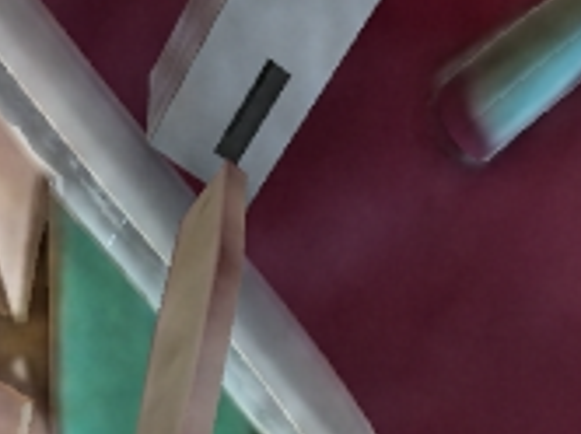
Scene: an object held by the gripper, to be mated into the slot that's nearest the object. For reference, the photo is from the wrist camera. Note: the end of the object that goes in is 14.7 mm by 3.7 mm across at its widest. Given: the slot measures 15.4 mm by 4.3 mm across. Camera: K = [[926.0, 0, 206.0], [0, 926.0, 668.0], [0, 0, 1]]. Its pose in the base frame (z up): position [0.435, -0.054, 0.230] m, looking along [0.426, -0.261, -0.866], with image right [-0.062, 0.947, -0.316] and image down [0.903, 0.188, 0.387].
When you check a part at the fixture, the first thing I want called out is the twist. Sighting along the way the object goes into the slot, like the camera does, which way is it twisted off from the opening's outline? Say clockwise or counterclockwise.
clockwise

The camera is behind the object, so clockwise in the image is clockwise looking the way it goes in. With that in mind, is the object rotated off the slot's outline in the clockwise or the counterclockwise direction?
It's rotated off in the clockwise direction.

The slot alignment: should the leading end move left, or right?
Right

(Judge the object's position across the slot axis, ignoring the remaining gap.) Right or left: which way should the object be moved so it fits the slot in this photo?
right

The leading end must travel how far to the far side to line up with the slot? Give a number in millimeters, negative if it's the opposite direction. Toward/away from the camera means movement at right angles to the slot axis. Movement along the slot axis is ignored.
-6.4

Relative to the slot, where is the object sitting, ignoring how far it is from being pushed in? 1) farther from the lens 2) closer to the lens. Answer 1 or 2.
1

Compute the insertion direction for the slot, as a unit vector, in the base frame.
[-0.36, -0.34, -0.87]

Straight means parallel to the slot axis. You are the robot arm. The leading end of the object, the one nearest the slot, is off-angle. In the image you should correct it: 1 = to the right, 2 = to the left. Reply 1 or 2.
2

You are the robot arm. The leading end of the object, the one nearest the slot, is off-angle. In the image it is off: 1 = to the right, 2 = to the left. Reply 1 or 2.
1

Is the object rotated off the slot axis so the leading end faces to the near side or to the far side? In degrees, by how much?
10 deg to the near side

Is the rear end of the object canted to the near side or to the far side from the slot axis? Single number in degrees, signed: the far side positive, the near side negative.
10

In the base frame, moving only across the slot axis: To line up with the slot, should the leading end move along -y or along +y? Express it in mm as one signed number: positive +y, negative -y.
6.5
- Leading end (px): (213, 196)
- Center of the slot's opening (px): (251, 114)
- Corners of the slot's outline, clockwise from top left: (268, 57), (291, 75), (235, 167), (213, 151)
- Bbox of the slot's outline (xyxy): [213, 57, 291, 167]
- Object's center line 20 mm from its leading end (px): (198, 278)
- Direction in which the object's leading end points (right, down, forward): [0.11, -0.84, 0.53]
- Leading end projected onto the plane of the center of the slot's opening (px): (210, 167)
